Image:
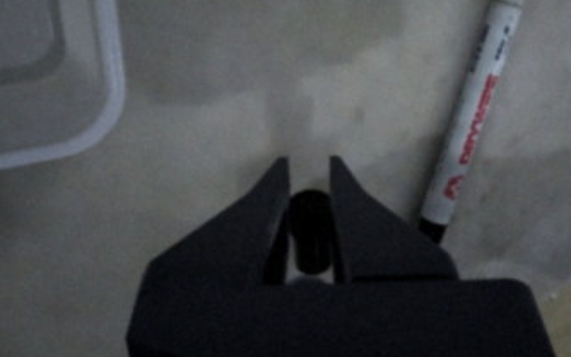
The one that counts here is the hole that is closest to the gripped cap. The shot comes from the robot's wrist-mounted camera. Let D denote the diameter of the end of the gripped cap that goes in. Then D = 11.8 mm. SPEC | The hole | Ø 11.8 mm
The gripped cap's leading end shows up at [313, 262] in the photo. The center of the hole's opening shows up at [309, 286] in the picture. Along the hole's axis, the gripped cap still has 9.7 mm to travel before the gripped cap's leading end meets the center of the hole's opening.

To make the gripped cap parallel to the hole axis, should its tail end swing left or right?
Right
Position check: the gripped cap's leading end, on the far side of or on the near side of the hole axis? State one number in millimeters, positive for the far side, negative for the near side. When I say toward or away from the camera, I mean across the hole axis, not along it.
-1.7
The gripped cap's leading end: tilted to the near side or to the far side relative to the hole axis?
Far side
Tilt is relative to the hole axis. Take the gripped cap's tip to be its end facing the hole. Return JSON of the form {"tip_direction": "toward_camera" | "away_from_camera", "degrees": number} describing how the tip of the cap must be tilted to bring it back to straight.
{"tip_direction": "toward_camera", "degrees": 14}
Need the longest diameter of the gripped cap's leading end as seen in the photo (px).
38
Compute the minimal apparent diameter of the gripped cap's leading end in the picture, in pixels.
27
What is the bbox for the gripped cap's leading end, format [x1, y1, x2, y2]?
[294, 249, 332, 276]
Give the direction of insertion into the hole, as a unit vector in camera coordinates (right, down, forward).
[-0.14, 0.96, 0.26]
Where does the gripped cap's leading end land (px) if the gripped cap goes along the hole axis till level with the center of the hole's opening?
[309, 289]
